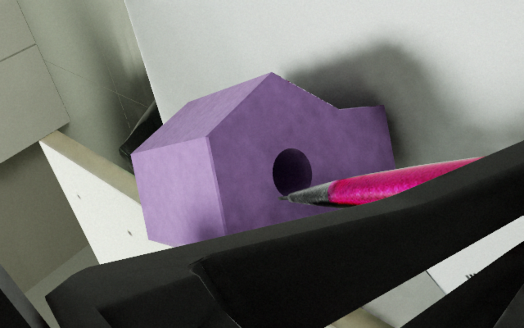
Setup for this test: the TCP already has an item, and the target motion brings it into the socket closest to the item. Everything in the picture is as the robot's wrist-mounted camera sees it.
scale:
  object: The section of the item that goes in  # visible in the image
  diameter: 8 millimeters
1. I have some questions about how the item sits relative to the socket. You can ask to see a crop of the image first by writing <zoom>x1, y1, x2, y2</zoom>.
<zoom>210, 100, 390, 280</zoom>
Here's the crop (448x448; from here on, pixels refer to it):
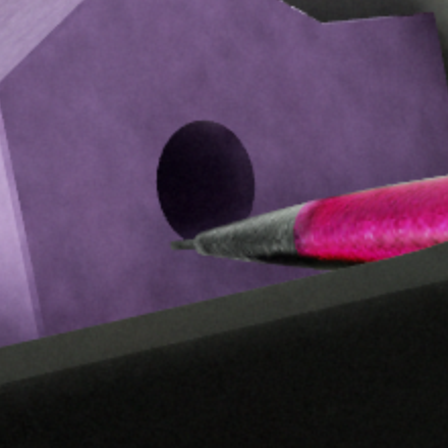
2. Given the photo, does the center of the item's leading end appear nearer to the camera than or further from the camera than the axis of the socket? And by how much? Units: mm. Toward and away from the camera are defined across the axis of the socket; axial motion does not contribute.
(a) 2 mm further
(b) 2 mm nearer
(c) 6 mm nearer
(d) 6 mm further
c
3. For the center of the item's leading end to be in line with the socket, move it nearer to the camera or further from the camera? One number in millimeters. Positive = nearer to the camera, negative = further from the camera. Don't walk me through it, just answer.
-6
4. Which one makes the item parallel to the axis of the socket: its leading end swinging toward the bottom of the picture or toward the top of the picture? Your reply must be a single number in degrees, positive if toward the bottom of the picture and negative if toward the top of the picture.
-1
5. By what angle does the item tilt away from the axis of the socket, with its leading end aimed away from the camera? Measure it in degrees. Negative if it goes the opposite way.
-1
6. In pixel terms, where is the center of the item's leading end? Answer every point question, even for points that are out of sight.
(173, 245)
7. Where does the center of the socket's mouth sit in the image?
(207, 183)
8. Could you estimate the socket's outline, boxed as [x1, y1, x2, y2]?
[156, 120, 254, 247]
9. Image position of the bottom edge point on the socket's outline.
(211, 247)
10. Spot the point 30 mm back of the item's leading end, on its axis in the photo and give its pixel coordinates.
(395, 229)
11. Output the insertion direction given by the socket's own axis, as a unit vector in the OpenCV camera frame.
[-0.59, 0.07, 0.81]
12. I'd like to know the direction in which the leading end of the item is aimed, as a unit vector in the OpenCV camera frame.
[-0.60, 0.10, 0.79]
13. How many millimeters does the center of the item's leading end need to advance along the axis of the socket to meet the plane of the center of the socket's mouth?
1 mm
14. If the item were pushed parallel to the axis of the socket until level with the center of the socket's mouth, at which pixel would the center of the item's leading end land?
(168, 245)
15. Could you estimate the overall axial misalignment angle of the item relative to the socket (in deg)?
2°
